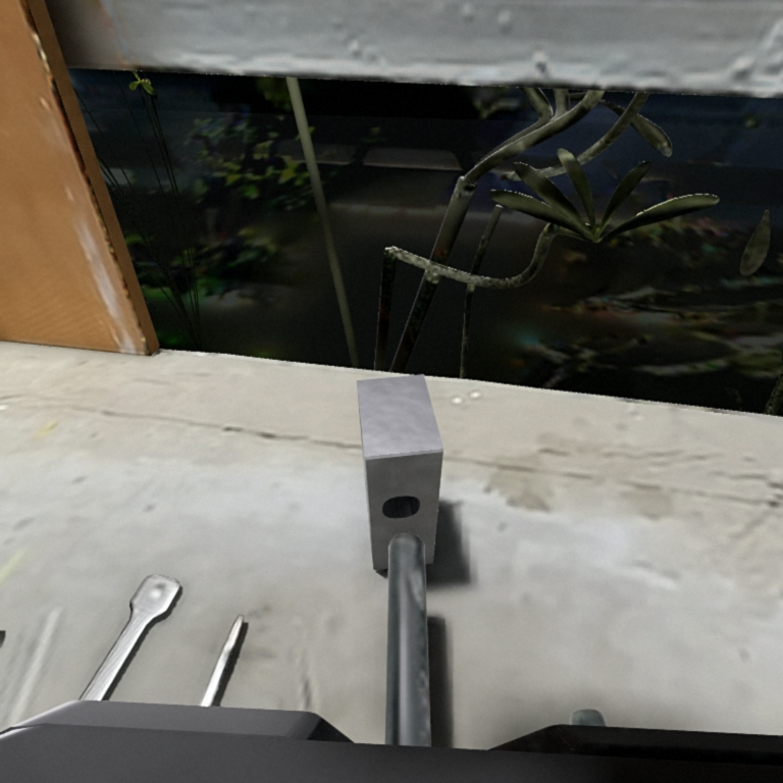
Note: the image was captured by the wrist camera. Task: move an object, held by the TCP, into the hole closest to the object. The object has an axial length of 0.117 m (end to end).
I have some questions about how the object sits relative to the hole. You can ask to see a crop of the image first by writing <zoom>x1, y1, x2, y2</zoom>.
<zoom>280, 470, 500, 690</zoom>
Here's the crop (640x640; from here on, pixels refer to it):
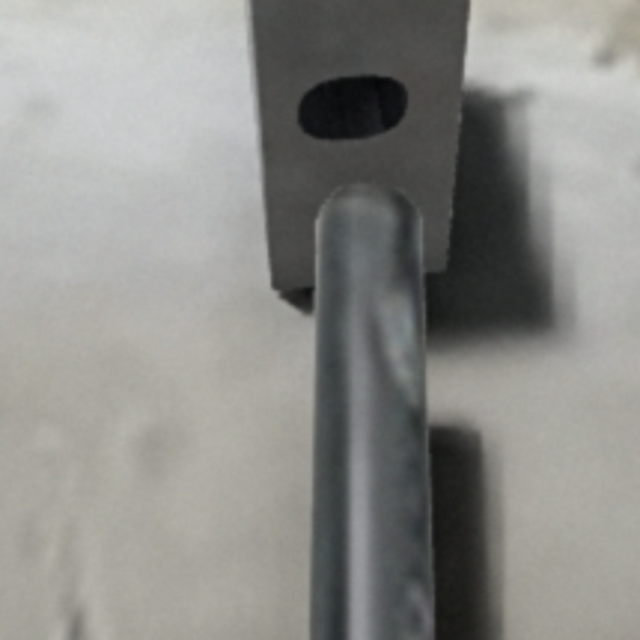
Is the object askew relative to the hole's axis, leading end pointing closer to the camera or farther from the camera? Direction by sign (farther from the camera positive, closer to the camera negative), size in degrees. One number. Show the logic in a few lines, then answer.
If it were straight, the object would be seen about 60° from end-on
It's seen about 65° from end-on
Its tail end leans 65 - 60 = 5° farther from the camera, so its leading end points closer to the camera
=> -5
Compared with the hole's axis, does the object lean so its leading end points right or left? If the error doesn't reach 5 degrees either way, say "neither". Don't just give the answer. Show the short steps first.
Leading end at (368, 197)
20 mm back along its center line: (369, 445)
If it were straight, that would be at (407, 434)
The difference has a component of 39.5 px left
At about 13.3 px/mm, that's 39.5 / 13.3 = 3.0 mm
Its tail end leans asin(3.0 / 20) = 9° that way, so its leading end points right
=> Right
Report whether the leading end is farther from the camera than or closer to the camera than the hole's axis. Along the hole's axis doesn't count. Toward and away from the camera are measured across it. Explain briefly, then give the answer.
Leading end at (368, 197), hole at (352, 108)
Gap along the axis ≈ 9.5 mm
Pushed straight in, it lands at (353, 103)
Its miss has a component of 5.1 px closer to the camera
Scale that way ≈ 6.28 px/mm
Offset = 5.1 / 6.28 = 0.8 mm
=> Closer
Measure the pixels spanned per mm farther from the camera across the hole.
6.3
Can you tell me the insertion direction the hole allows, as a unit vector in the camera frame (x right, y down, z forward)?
[-0.12, -0.67, 0.73]
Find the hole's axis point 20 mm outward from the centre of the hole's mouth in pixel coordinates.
(387, 318)
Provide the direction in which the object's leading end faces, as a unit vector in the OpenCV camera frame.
[0.02, -0.74, 0.67]
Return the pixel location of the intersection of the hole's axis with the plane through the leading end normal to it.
(368, 202)
